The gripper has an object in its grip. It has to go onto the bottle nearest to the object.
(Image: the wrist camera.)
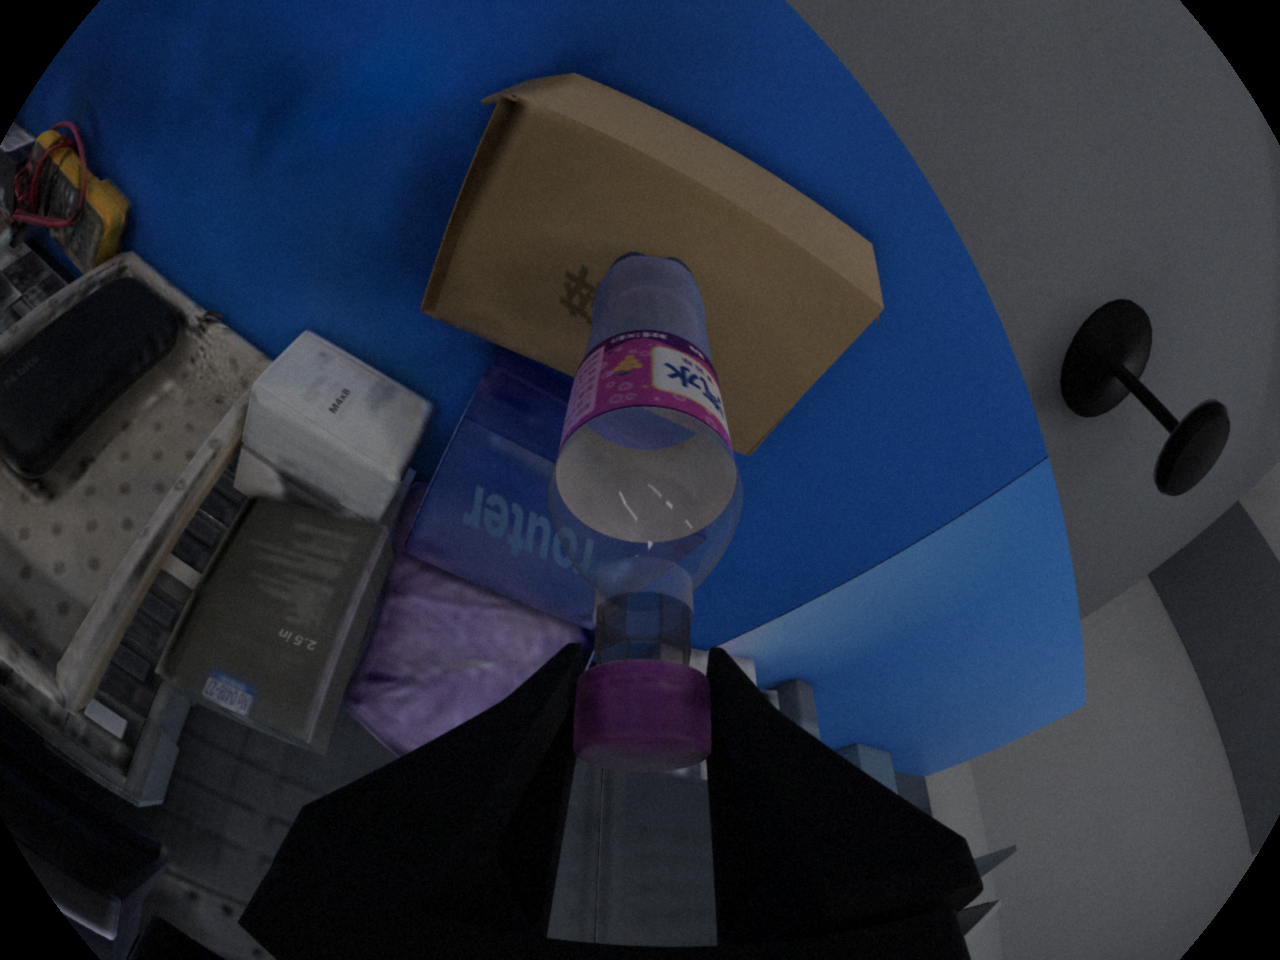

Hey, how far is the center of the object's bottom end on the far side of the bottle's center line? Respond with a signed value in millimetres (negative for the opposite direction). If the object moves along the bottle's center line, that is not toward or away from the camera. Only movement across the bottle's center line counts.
-5.2
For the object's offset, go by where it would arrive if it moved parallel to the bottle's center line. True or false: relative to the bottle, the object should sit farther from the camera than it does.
True
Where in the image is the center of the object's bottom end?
(643, 687)
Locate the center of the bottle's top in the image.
(642, 660)
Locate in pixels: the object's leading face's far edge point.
(642, 710)
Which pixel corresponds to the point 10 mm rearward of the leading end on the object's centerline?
(642, 728)
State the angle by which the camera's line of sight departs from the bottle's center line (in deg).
64
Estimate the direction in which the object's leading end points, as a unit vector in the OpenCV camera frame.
[0.02, -0.68, 0.73]
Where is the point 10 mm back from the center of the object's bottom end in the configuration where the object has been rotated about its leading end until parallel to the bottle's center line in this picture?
(642, 728)
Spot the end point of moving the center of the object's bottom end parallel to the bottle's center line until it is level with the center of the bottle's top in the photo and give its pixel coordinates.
(643, 650)
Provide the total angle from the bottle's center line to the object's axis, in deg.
0
